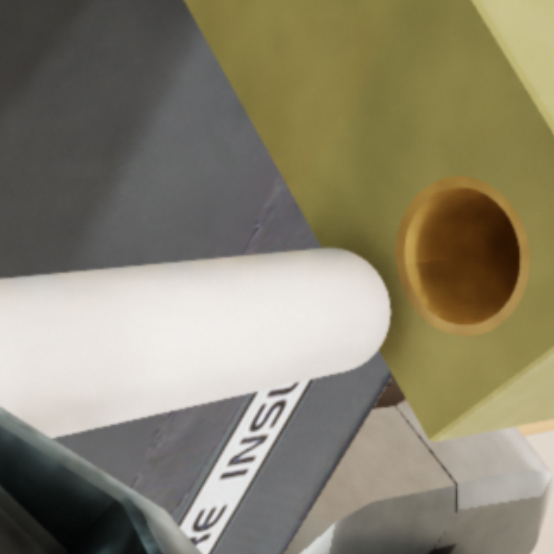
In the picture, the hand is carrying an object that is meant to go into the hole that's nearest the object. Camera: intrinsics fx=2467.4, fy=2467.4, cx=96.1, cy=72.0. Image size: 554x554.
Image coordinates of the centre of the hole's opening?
(461, 256)
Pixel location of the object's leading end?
(332, 309)
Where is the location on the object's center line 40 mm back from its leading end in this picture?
(69, 351)
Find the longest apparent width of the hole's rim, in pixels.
138 px
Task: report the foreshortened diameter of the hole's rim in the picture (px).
114 px
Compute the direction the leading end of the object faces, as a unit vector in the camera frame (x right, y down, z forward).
[0.43, 0.03, 0.90]
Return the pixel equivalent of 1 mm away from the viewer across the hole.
12.7
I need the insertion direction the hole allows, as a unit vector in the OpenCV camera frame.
[0.67, 0.00, 0.74]
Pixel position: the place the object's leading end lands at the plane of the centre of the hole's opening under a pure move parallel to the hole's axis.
(352, 307)
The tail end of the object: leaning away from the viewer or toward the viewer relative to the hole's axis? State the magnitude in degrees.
toward, 17 degrees
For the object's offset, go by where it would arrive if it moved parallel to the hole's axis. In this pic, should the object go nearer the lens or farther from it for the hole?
Nearer
